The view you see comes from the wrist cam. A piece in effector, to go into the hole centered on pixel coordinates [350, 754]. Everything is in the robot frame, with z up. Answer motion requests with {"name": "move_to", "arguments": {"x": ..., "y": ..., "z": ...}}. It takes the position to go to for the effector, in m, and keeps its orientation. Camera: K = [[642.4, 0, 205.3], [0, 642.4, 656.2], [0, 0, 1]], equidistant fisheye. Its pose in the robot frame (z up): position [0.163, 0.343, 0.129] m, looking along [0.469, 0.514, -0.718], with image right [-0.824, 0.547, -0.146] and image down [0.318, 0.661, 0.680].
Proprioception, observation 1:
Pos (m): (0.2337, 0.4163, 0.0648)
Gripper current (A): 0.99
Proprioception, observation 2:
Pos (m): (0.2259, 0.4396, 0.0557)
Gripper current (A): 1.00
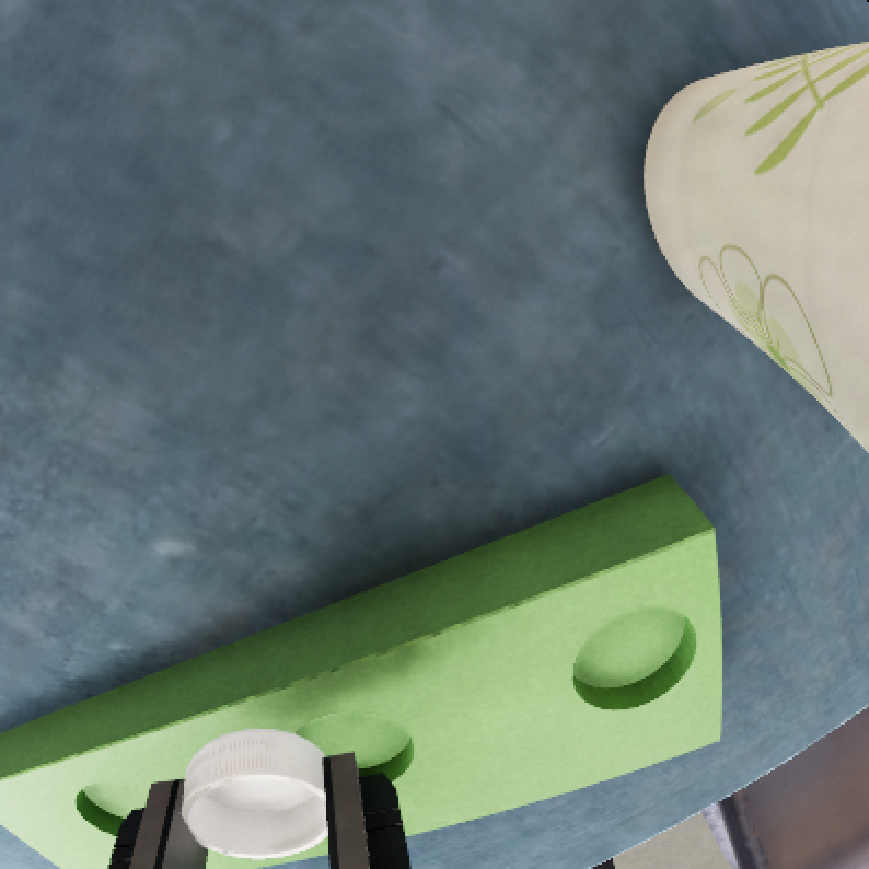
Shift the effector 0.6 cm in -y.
{"name": "move_to", "arguments": {"x": 0.2259, "y": 0.4336, "z": 0.0557}}
